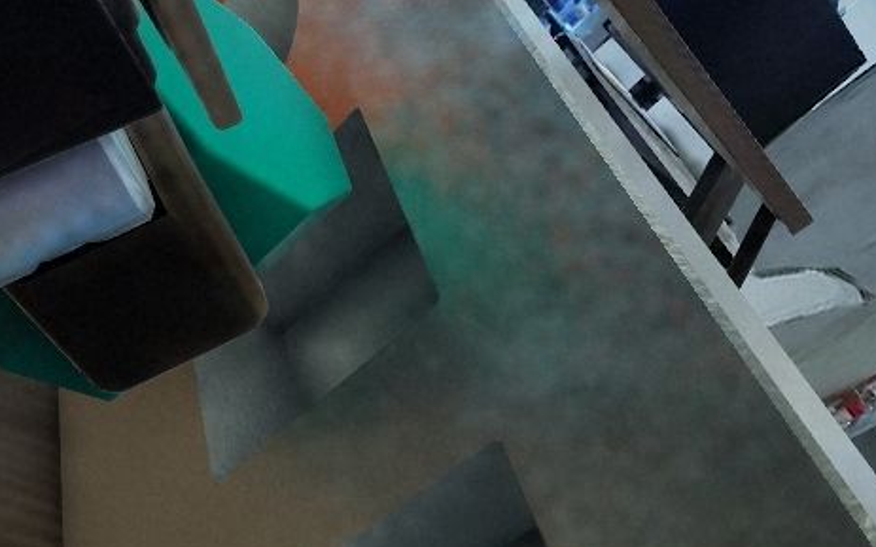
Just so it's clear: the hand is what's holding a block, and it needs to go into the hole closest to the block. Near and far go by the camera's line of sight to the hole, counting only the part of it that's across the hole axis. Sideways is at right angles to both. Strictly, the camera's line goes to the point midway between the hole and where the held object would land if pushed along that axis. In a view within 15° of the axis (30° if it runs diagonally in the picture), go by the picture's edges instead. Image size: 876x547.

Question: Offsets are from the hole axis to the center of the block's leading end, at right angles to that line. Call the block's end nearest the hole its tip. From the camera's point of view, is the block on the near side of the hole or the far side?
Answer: The far side.
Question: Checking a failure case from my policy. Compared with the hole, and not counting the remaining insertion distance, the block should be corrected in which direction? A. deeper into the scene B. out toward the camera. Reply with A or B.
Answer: B
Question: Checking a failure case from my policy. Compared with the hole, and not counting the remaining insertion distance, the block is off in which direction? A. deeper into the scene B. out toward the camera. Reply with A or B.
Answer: A
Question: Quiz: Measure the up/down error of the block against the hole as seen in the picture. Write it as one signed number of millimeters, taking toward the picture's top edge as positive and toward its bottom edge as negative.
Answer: +3.2 mm
